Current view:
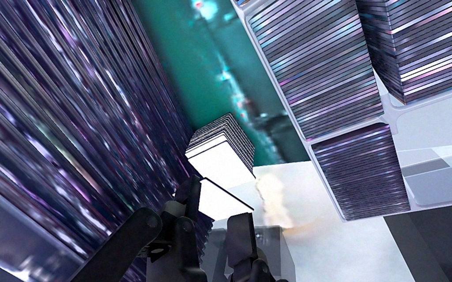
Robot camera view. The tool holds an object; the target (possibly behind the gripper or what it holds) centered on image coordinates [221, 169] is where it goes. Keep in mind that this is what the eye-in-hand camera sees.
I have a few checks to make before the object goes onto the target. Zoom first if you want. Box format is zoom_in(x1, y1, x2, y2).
zoom_in(110, 100, 280, 270)
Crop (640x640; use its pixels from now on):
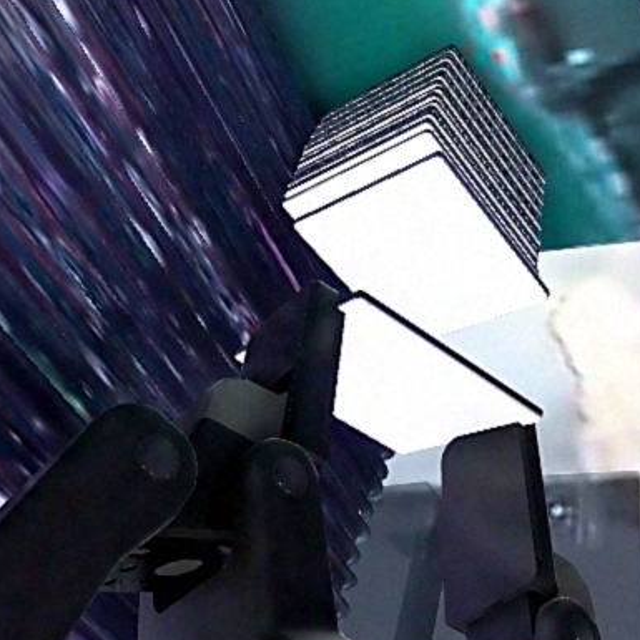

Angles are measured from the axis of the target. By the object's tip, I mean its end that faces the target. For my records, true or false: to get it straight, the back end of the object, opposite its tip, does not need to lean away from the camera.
True

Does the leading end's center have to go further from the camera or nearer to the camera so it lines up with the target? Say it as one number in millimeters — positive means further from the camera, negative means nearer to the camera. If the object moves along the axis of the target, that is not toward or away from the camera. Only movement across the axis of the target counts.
0.1

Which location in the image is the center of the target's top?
[419, 261]

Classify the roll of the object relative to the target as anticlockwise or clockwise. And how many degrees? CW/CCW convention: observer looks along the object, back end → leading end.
10 degrees anticlockwise

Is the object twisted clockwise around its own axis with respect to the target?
No

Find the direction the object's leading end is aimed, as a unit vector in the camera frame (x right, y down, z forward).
[0.22, -0.71, 0.66]

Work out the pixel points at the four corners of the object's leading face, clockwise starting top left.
[236, 348], [361, 287], [546, 410], [403, 445]

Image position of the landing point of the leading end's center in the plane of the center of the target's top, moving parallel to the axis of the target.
[421, 262]

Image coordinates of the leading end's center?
[385, 378]

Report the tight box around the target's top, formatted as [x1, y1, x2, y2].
[289, 152, 552, 350]

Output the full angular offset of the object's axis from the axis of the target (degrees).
12
